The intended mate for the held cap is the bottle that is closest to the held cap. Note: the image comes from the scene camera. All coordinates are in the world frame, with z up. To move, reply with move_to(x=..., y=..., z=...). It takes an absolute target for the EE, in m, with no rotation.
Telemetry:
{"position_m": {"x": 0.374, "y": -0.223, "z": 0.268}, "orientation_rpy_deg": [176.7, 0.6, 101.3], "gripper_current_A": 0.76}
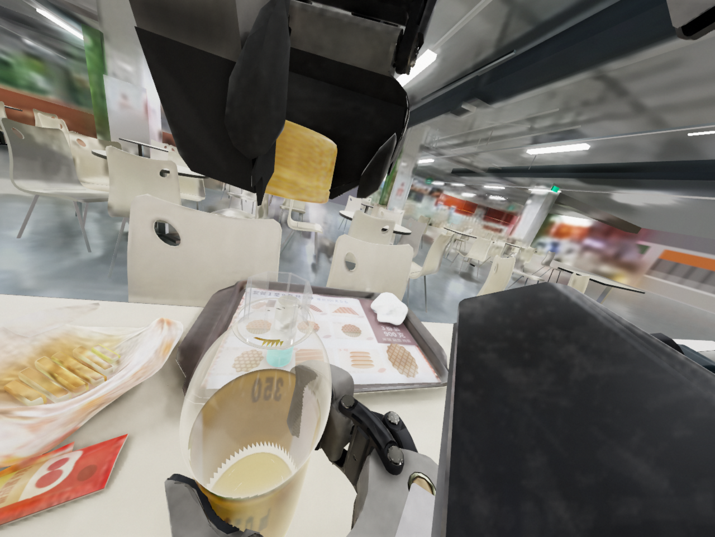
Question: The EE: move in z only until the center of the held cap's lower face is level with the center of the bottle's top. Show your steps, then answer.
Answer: Now at {"x": 0.374, "y": -0.223, "z": 0.268}
Move by {"x": 0.000, "y": 0.000, "z": -0.032}
x: 0.374 + 0.000 = 0.374
y: -0.223 + 0.000 = -0.223
z: 0.268 - 0.032 = 0.236
Final answer: move_to(x=0.374, y=-0.223, z=0.236)
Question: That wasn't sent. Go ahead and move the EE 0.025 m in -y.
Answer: move_to(x=0.374, y=-0.248, z=0.268)
